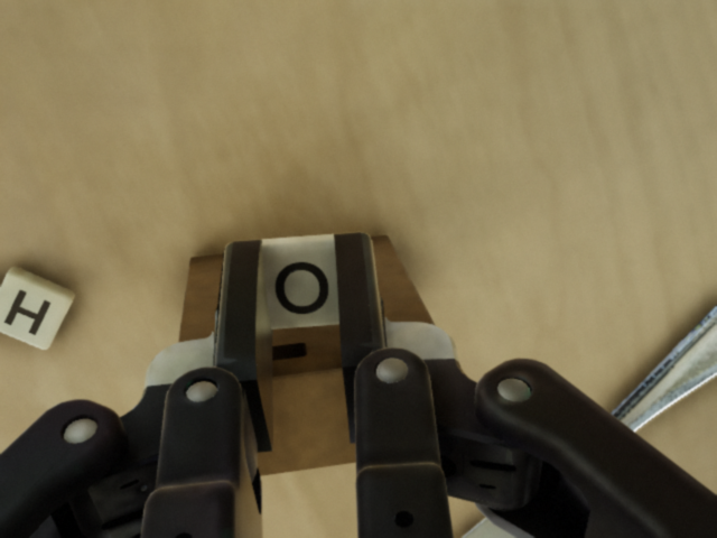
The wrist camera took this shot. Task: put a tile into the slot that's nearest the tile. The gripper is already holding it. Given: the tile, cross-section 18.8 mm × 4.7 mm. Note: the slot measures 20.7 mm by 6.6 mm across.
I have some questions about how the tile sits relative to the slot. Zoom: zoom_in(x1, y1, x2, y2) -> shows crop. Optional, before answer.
zoom_in(80, 148, 470, 538)
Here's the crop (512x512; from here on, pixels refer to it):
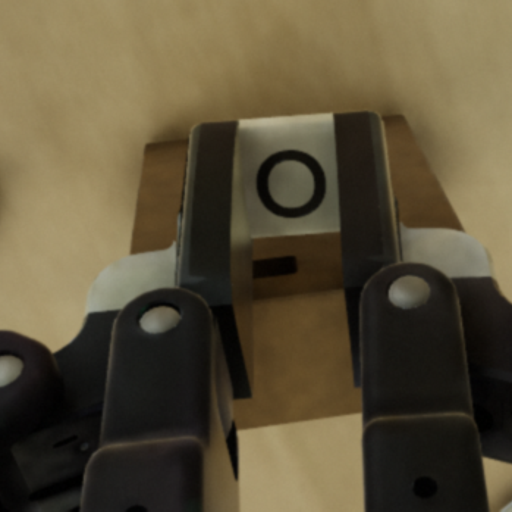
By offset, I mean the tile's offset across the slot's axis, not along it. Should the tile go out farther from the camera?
Yes
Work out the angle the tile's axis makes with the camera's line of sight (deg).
66 degrees
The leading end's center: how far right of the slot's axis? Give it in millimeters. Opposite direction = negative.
+10.6
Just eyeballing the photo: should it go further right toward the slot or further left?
It should go further left.
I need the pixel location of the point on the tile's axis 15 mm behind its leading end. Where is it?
[287, 143]
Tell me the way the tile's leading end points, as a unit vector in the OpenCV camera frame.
[0.07, 0.93, 0.36]
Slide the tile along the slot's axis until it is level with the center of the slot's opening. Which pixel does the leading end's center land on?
[300, 269]
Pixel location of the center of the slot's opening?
[234, 271]
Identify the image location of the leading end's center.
[296, 230]
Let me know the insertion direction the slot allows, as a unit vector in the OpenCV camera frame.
[0.07, 0.93, 0.37]
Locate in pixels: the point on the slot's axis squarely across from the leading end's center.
[229, 233]
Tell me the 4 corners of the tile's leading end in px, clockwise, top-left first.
[239, 228], [353, 220], [354, 232], [236, 241]
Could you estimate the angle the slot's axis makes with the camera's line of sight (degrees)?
63 degrees
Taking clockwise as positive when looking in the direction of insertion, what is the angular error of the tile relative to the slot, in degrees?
6°
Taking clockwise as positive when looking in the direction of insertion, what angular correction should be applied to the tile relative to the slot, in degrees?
-6°
